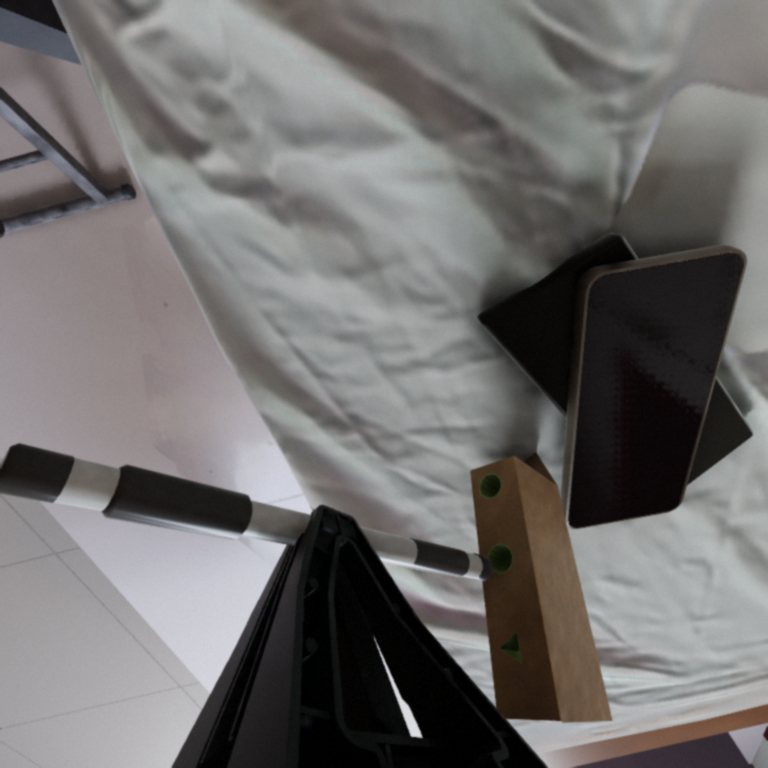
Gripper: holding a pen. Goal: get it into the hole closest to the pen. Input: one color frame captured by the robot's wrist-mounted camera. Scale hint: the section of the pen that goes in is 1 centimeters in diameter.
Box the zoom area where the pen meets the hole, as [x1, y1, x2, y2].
[410, 510, 530, 630]
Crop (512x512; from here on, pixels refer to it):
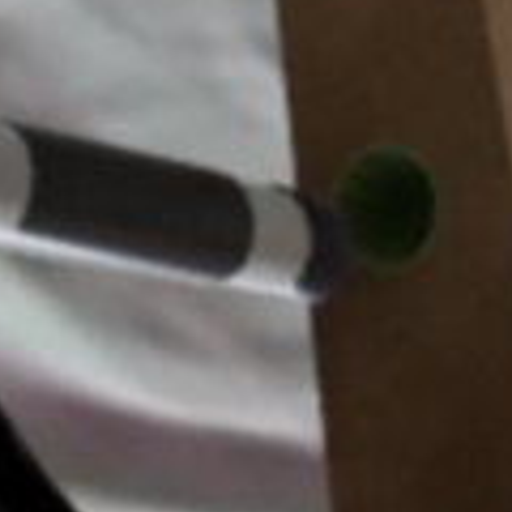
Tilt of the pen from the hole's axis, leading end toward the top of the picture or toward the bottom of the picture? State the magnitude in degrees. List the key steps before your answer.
Leading end at [312, 248]
30 mm back along its center line: [119, 207]
If it were straight, that would be at [127, 182]
The difference has a component of 26.5 px toward the bottom of the picture
At about 12.07 px/mm, that's 26.5 / 12.07 = 2.2 mm
Its tail end leans asin(2.2 / 30) = 4° that way, so its leading end points toward the top of the picture
So: 4° up
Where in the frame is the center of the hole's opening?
[384, 206]
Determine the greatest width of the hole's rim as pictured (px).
118
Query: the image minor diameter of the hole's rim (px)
99
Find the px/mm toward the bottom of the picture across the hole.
10.3
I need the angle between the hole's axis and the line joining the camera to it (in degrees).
31
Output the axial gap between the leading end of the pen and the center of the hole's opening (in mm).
11.4
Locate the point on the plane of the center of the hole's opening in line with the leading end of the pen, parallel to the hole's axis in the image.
[374, 270]
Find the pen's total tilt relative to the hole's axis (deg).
4
